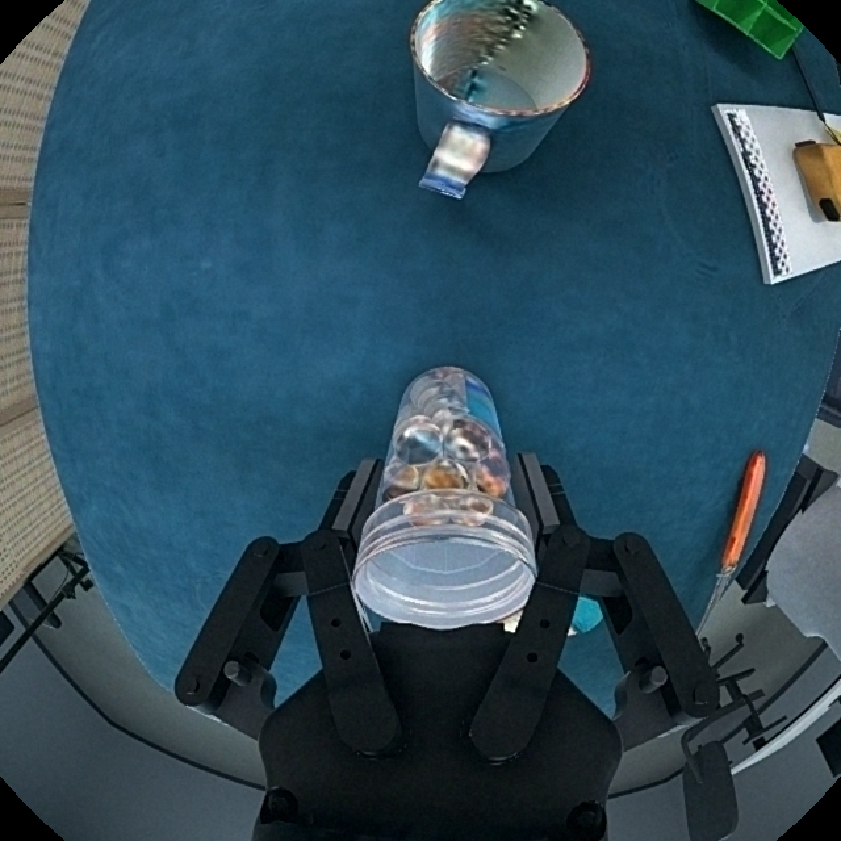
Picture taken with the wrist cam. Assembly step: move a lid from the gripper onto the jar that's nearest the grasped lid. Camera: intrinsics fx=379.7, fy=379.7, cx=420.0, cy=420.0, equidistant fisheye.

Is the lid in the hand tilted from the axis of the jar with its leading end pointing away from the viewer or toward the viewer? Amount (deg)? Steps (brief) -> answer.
If it were straight, the lid would be seen about 40° from end-on
It's seen about 54° from end-on
Its back end leans 54 - 40 = 14° away from the viewer, so its leading end points toward the viewer
Answer: toward, 14°
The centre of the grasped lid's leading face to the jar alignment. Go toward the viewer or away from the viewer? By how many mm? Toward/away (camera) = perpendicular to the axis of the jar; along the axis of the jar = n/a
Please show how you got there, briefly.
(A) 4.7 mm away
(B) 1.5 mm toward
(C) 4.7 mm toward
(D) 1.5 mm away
Leading end at (447, 545), jar at (445, 521)
Gap along the axis ≈ 7.1 mm
Pushed straight on, it lands at (446, 532)
Its miss has a component of 10.9 px away from the viewer
Scale that way ≈ 2.34 px/mm
Offset = 10.9 / 2.34 = 4.7 mm
Answer: C
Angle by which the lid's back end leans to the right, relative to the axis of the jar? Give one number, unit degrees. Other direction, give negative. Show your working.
Leading end at (447, 545)
10 mm back along its center line: (446, 571)
If it were straight, that would be at (447, 566)
The difference has a component of 0.8 px to the left
At about 3.29 px/mm, that's 0.8 / 3.29 = 0.2 mm
Its back end leans asin(0.2 / 10) = 1° that way, so its leading end points to the right
Answer: -1
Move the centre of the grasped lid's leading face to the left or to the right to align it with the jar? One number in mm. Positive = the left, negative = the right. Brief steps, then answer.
Leading end at (447, 545), jar at (445, 521)
Gap along the axis ≈ 7.1 mm
Pushed straight on, it lands at (446, 532)
Its miss has a component of 1.3 px to the right
Scale that way ≈ 2.98 px/mm
Offset = 1.3 / 2.98 = 0.4 mm
Answer: 0.4
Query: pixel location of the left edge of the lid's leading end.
(363, 544)
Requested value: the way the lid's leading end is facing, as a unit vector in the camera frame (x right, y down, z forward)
[0.05, -0.58, 0.81]
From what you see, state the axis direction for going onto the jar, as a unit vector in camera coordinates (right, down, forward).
[0.04, -0.36, 0.93]
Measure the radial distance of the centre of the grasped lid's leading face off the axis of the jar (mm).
4.7 mm
